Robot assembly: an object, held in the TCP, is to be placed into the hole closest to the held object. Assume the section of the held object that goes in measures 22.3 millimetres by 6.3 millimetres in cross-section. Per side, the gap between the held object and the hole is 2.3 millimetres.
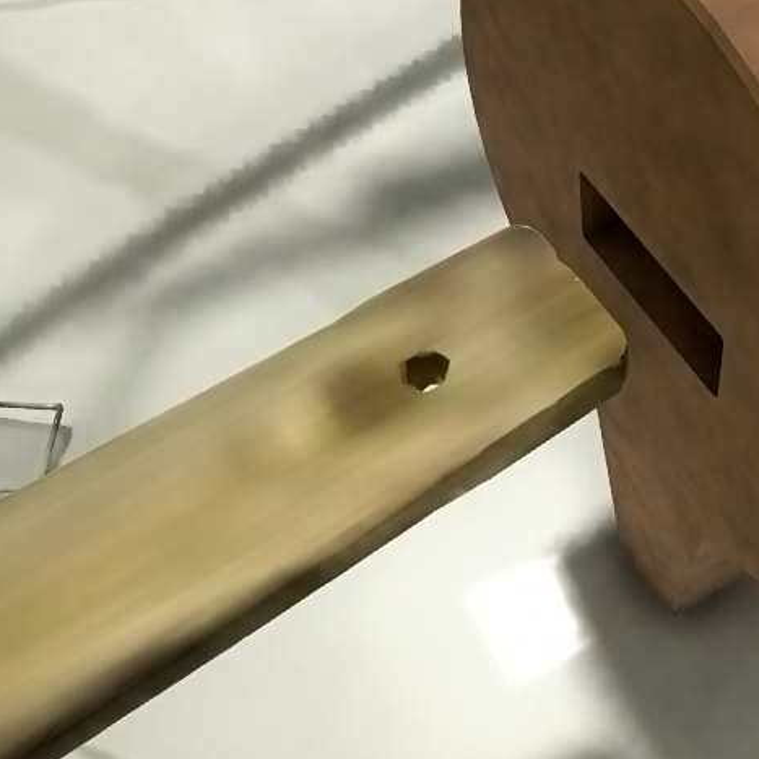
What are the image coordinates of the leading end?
(585, 297)
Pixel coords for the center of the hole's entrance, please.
(647, 284)
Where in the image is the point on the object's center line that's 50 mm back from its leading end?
(160, 531)
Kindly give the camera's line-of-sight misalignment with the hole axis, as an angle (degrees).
70°
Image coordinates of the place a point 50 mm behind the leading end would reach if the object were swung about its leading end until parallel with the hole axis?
(156, 526)
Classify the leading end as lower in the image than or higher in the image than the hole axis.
Higher
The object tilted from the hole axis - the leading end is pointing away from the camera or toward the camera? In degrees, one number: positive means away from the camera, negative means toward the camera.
-1
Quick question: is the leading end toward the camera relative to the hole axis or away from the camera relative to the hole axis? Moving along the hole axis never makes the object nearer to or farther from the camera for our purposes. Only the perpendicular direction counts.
Away
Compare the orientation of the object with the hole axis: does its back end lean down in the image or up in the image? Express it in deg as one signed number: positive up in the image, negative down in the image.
-1
